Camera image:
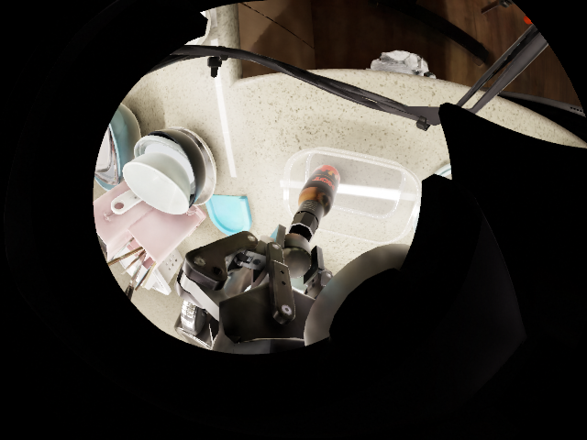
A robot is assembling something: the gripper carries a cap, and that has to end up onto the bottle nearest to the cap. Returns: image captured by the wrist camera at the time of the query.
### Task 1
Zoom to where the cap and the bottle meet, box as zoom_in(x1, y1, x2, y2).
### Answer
zoom_in(230, 190, 330, 290)
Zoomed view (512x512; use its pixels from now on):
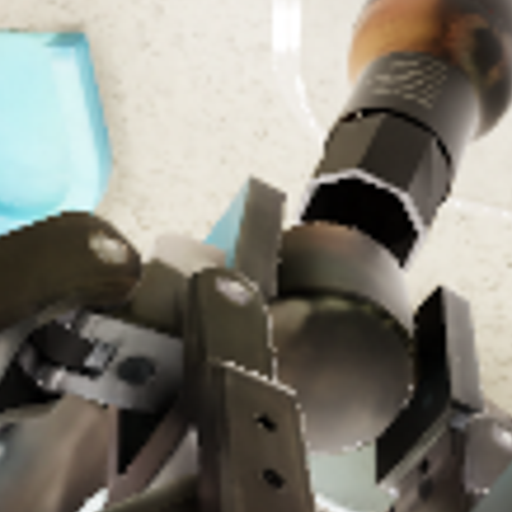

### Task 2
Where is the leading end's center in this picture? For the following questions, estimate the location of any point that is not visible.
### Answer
[317, 304]

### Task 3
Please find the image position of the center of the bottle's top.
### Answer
[359, 227]

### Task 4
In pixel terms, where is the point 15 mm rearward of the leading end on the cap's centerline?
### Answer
[317, 348]

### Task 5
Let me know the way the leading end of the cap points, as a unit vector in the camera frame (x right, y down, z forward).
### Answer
[0.00, -0.38, 0.93]

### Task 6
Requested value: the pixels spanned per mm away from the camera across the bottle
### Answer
3.7

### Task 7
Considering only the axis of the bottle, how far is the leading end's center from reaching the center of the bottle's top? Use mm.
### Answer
27.1 mm

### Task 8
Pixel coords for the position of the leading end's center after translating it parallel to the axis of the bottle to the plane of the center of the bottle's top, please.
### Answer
[359, 217]

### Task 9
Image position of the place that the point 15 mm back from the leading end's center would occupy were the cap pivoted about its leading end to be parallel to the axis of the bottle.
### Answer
[290, 360]

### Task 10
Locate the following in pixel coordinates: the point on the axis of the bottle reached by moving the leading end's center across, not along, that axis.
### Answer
[317, 314]

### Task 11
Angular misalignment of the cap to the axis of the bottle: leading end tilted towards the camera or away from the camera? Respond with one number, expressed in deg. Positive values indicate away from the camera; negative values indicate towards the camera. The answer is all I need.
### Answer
18.5

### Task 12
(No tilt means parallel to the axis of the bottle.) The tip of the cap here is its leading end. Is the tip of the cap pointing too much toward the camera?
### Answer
No

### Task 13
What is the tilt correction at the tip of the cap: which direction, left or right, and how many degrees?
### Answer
Right, 12.5°

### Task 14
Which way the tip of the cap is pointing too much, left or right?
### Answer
It points too much to the left.

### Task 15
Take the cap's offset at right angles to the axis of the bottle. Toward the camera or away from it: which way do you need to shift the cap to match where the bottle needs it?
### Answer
Away

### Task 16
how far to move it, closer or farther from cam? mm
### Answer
farther, 2.3 mm
